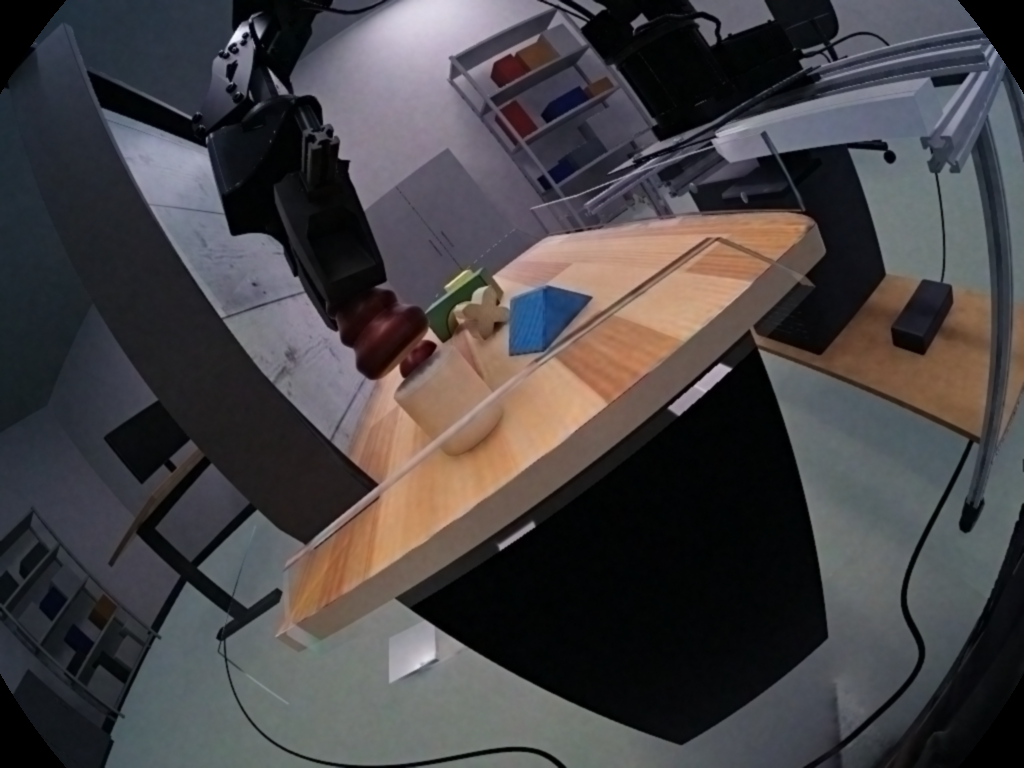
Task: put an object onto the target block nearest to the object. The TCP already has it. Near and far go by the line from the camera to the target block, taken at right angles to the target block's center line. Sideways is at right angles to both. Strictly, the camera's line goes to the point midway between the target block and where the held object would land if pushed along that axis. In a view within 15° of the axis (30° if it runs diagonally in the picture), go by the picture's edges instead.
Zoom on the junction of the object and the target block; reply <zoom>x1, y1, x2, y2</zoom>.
<zoom>300, 230, 480, 410</zoom>
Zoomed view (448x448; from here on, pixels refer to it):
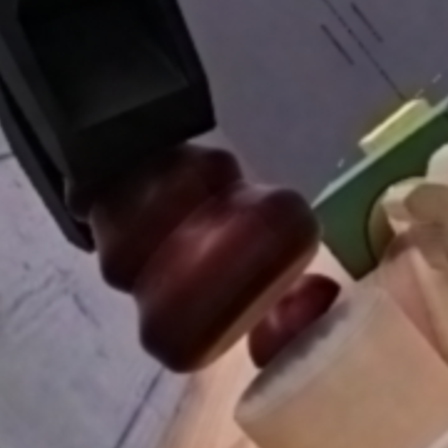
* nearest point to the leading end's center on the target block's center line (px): (271, 311)
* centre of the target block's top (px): (304, 349)
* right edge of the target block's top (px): (379, 283)
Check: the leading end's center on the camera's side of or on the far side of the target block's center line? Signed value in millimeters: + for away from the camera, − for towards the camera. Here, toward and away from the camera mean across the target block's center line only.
10
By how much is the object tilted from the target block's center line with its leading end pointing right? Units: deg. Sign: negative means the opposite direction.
4
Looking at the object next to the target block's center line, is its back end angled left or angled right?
left
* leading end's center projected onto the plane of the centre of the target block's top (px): (290, 345)
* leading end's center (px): (259, 309)
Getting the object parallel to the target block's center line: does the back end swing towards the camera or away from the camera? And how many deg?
13 deg towards
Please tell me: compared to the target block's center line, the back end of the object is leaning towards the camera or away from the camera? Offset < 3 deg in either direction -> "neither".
away
